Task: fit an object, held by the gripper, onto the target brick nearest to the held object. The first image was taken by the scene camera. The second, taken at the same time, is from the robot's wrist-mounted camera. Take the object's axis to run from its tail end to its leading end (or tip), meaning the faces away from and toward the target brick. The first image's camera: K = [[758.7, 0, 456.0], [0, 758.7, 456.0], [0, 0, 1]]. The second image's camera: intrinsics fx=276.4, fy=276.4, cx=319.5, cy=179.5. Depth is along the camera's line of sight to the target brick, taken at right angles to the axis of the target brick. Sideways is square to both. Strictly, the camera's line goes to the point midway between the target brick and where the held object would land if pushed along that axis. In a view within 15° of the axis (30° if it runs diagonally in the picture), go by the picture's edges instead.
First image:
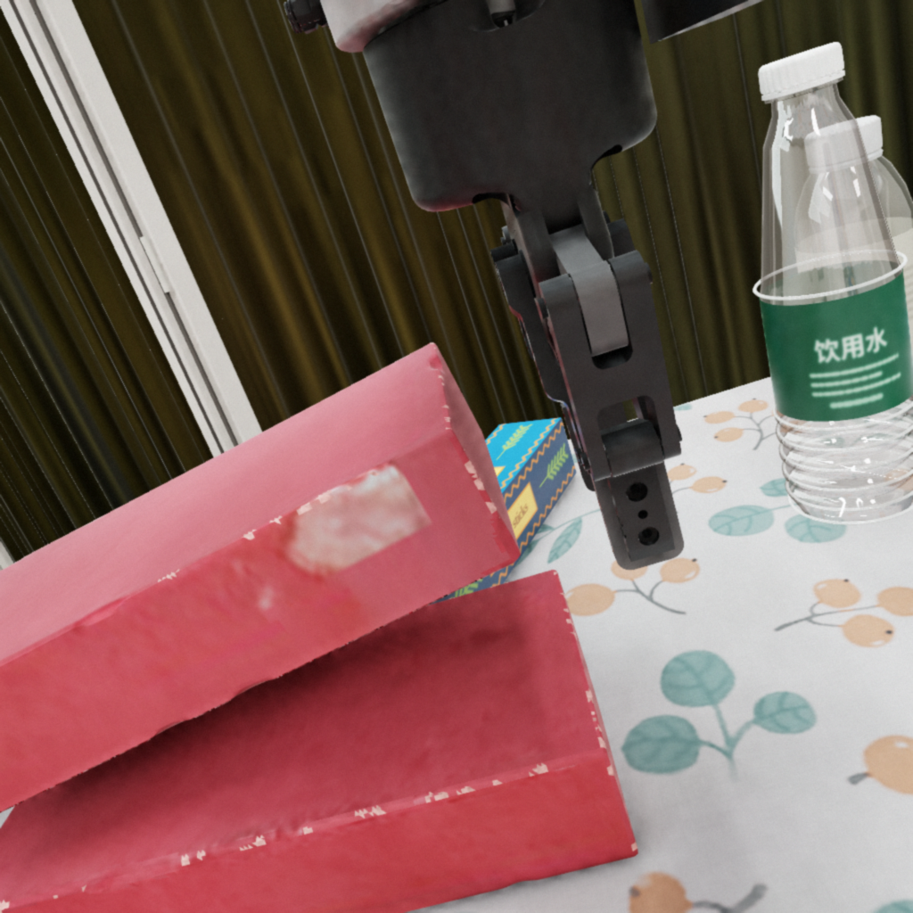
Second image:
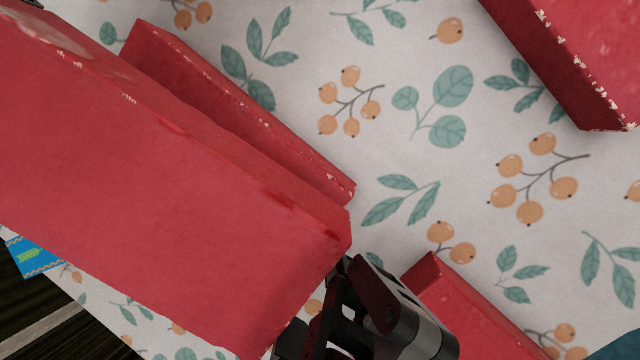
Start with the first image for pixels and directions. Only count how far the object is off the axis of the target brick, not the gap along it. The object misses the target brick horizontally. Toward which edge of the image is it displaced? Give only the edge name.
left
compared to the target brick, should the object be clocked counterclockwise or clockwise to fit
clockwise
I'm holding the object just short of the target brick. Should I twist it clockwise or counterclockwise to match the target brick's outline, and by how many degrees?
Clockwise, 3 degrees.
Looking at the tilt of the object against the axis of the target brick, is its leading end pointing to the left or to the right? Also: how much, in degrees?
9° right
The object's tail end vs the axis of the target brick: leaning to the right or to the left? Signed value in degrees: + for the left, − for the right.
9
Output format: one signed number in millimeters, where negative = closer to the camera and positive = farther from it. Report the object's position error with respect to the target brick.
14
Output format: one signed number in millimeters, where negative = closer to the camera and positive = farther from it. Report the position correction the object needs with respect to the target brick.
-14
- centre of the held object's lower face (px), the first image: (230, 620)
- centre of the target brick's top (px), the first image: (288, 721)
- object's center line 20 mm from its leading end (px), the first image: (201, 582)
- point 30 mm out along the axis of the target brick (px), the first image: (258, 661)
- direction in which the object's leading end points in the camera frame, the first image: [0.46, 0.82, 0.35]
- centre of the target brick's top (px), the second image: (208, 157)
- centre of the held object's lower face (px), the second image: (173, 182)
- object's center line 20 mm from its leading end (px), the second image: (156, 191)
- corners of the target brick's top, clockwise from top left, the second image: (136, 14), (354, 195), (274, 287), (83, 124)
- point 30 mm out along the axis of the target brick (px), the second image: (185, 160)
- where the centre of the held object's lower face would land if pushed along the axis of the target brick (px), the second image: (208, 173)
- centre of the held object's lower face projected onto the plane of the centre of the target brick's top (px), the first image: (274, 706)
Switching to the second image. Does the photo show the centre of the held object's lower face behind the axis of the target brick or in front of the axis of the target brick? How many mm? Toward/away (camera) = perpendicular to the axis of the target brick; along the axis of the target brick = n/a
4 mm behind
